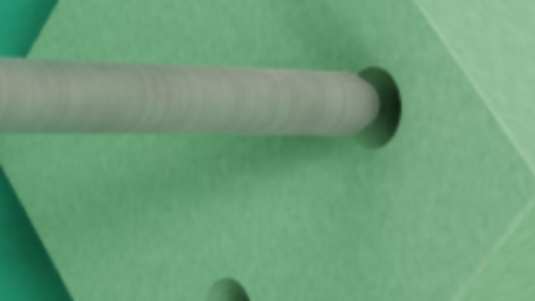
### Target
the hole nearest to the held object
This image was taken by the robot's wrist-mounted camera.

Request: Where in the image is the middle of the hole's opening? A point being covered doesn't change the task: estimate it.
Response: (372, 107)

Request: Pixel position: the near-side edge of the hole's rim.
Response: (401, 108)

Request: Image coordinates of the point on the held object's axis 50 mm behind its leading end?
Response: (70, 97)

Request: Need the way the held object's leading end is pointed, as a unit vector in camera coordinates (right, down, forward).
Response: [0.52, -0.03, 0.85]

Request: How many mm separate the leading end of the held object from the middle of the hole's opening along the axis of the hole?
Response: 2.3 mm

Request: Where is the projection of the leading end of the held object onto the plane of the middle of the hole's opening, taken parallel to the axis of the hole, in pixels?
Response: (376, 104)

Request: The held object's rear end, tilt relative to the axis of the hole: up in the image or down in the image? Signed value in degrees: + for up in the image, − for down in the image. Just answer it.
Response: 0

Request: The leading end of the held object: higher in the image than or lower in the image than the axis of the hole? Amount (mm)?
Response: Higher, 0.5 mm

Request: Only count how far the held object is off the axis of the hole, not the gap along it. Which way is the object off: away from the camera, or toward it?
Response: toward

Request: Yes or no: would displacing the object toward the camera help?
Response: No

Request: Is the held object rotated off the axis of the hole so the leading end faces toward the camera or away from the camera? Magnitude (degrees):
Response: Away, 9°

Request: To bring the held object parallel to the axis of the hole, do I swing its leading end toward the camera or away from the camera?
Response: Toward
